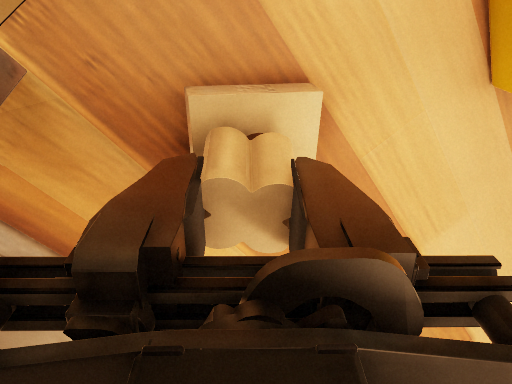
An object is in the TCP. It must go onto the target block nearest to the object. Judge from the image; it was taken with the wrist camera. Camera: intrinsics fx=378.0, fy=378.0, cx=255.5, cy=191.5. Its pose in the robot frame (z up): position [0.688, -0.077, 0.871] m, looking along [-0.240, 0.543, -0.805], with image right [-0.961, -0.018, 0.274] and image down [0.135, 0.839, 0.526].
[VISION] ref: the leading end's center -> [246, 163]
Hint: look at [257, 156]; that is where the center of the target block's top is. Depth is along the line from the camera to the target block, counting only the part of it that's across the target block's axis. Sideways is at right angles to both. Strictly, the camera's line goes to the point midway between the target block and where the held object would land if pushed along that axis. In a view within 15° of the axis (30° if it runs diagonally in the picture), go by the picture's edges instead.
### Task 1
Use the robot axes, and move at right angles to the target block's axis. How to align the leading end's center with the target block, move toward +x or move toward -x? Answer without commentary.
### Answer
-x
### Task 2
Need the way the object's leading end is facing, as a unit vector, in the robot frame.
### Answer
[-0.25, -0.08, -0.97]
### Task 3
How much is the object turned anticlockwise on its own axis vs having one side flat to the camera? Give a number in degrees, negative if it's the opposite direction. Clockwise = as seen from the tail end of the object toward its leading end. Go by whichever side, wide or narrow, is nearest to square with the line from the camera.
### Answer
-8
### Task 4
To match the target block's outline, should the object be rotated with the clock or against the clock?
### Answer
against
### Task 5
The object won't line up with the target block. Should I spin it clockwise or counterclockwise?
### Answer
Spin it 7° counterclockwise.
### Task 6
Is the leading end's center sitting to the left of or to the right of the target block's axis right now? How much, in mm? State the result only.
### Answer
4 mm left
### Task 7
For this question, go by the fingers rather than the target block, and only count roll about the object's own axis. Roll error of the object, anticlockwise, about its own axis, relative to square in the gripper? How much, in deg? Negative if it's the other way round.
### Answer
-7
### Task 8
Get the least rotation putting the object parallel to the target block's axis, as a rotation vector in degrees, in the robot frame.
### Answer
[4, -14, 0]
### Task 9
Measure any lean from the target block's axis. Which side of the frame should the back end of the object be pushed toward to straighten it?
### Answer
Right
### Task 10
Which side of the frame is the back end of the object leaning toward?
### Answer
Left
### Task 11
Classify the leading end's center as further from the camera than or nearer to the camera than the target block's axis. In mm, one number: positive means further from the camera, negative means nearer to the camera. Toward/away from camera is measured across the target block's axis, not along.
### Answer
-3
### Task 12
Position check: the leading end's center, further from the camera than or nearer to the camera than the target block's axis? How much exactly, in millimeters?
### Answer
3 mm nearer
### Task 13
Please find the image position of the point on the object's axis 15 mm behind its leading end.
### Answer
[246, 192]
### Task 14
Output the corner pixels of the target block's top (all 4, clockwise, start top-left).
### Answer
[187, 96], [324, 86], [311, 202], [197, 219]
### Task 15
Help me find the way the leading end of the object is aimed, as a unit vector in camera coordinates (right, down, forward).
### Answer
[-0.03, -0.61, 0.79]
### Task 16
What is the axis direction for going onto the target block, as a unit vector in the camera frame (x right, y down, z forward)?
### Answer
[-0.27, -0.53, 0.80]
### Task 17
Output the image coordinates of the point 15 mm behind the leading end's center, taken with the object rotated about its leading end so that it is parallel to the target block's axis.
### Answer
[259, 188]
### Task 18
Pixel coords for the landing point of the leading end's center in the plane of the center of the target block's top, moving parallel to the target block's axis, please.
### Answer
[242, 156]
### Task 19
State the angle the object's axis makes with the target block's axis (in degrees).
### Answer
15
